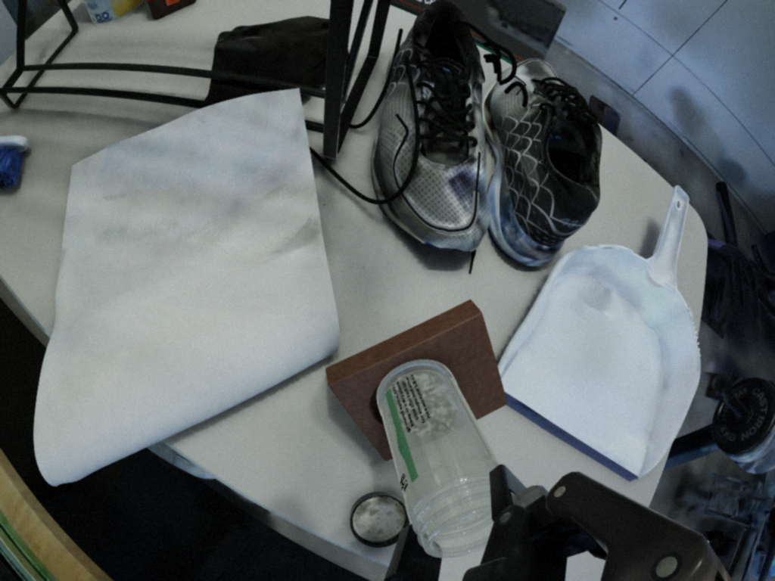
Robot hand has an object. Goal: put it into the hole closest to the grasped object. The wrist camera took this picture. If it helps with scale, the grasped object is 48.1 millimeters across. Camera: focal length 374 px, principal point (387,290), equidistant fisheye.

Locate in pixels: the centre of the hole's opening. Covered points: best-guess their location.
(408,400)

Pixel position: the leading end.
(415,390)

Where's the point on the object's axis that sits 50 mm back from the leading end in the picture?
(440,452)

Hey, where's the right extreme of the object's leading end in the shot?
(452,375)

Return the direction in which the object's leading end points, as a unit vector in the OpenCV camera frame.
[-0.19, -0.42, 0.89]

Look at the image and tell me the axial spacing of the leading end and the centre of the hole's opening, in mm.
2 mm

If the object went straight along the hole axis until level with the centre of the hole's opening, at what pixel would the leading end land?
(414,388)

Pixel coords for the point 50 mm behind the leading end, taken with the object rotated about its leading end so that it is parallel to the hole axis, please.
(442,453)

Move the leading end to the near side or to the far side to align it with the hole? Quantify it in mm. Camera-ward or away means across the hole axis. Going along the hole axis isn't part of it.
far side, 8 mm

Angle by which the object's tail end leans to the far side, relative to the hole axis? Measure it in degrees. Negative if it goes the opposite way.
-2
